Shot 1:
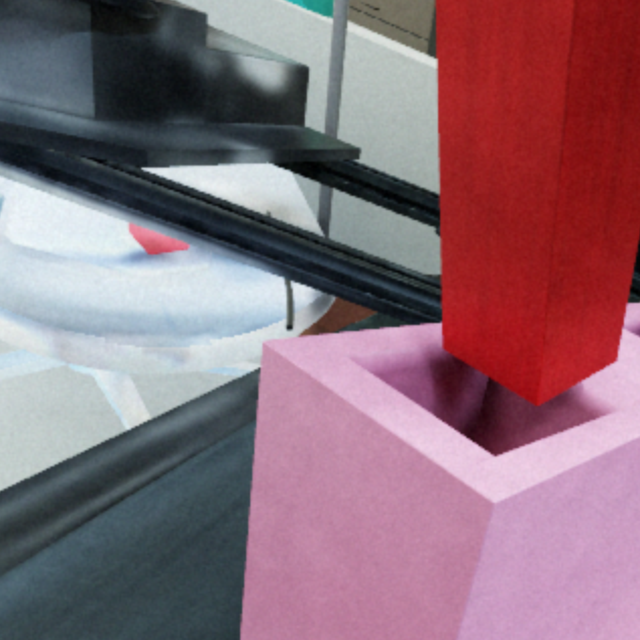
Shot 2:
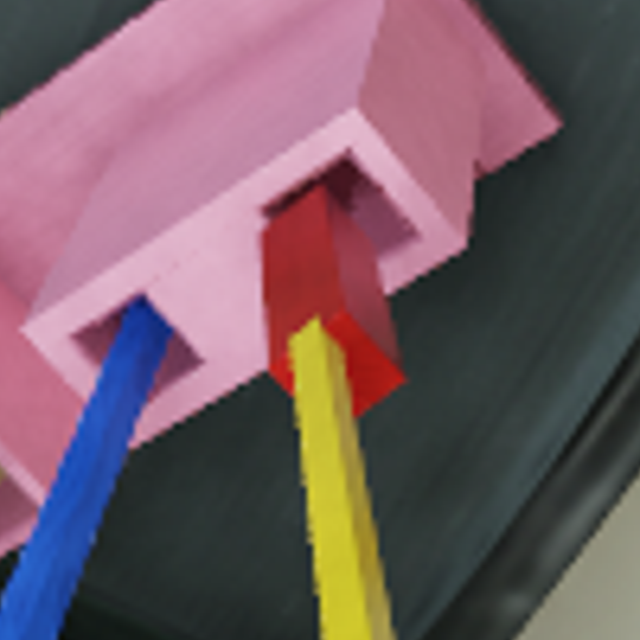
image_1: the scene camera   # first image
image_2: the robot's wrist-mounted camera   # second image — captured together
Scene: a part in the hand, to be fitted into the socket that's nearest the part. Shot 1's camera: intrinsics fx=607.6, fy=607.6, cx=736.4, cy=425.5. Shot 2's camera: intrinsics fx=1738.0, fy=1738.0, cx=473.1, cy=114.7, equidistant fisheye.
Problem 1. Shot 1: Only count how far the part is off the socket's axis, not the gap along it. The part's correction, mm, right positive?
-3.4 mm
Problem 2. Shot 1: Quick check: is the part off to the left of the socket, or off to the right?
It's off to the right.
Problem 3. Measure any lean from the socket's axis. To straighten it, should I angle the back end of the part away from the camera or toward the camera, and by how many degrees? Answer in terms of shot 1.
Away from the camera, 10.8 degrees
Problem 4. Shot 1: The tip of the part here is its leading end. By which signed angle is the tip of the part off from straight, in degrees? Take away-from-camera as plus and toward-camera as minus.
+10.8°
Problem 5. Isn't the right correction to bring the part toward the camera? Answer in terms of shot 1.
Yes
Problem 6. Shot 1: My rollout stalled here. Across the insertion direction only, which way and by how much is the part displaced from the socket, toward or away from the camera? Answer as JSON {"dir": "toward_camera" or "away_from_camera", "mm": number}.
{"dir": "away_from_camera", "mm": 1.4}
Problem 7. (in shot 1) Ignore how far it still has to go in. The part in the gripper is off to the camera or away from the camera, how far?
Away from the camera, 1.4 mm.
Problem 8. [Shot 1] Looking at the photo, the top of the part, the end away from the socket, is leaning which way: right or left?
left
